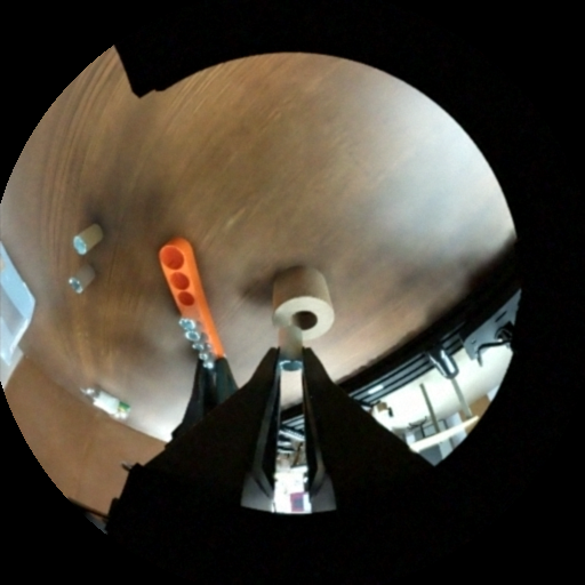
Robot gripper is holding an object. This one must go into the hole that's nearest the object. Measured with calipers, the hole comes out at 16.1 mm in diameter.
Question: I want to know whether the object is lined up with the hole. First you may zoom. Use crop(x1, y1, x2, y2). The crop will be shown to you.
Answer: crop(240, 270, 360, 390)
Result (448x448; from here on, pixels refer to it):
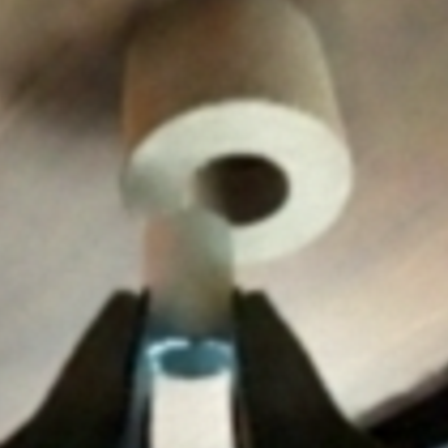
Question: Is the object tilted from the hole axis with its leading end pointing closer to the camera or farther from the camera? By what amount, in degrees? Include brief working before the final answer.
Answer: Leading end at x=187, y=231
20 mm back along its center line: x=191, y=358
If it were straight, that would be at x=191, y=350
The difference has a component of 9.1 px farther from the camera
At about 4.22 px/mm, that's 9.1 / 4.22 = 2.2 mm
Its rear end leans asin(2.2 / 20) = 6° that way, so its leading end points closer to the camera
=> Closer, 6 degrees
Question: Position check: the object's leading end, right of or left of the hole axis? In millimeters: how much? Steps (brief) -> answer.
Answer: Leading end at x=187, y=231, hole at x=237, y=192
Gap along the axis ≈ 7.7 mm
Pushed straight in, it lands at x=186, y=193
Its miss has a component of 51.2 px left
Scale that way ≈ 6.74 px/mm
Offset = 51.2 / 6.74 = 7.6 mm
=> Left, 7.6 mm
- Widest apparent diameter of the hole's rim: 108 px
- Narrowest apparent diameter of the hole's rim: 75 px
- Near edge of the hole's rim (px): x=236, y=152
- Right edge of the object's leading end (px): x=231, y=229
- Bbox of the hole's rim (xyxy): [183, 152, 291, 227]
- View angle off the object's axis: 55 degrees
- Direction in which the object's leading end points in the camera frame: [-0.03, -0.69, 0.72]
